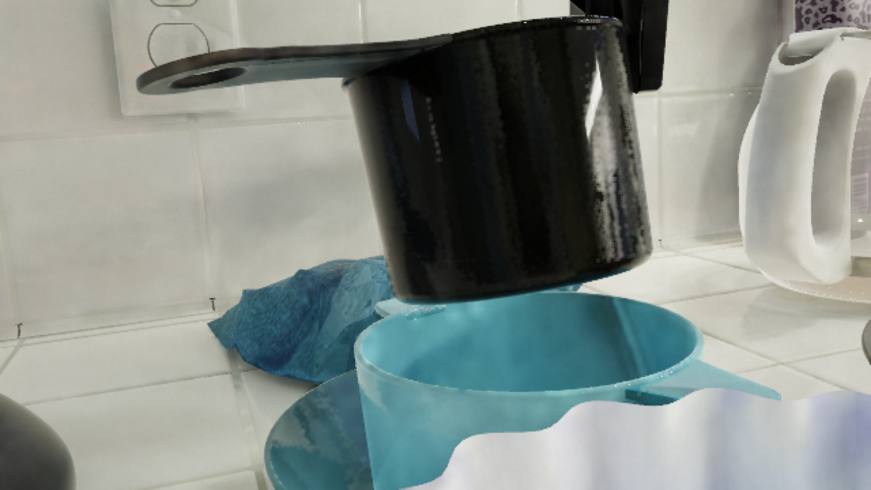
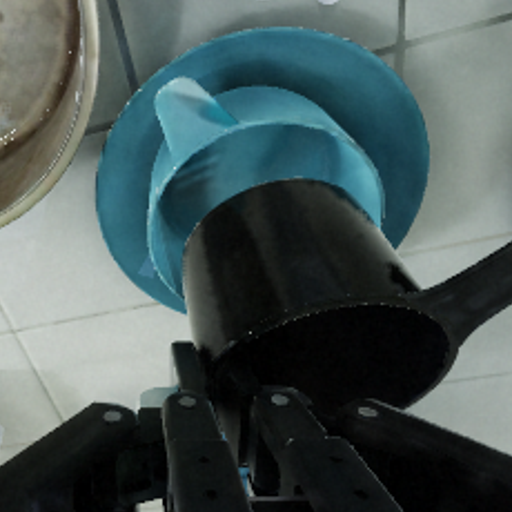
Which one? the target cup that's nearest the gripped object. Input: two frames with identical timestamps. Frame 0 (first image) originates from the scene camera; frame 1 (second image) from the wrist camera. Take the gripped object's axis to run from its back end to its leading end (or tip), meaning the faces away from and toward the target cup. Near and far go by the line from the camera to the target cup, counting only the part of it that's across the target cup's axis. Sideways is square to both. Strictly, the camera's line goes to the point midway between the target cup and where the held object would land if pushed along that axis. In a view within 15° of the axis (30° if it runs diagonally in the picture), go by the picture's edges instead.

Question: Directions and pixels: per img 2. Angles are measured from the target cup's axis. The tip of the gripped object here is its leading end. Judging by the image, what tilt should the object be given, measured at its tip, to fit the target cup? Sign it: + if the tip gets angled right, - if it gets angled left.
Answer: 2°

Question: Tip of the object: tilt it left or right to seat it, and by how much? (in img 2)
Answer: Right by 2°

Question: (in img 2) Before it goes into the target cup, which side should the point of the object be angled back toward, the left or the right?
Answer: It should be angled back toward the right.

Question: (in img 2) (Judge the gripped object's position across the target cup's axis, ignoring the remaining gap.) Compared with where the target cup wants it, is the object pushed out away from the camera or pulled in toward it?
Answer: Pulled in

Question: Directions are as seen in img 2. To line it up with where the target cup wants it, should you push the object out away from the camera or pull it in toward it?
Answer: Push out

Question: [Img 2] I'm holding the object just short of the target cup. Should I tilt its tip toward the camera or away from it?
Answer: Away from the camera.

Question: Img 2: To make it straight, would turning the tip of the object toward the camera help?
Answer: No

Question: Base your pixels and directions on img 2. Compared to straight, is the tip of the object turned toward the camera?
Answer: Yes
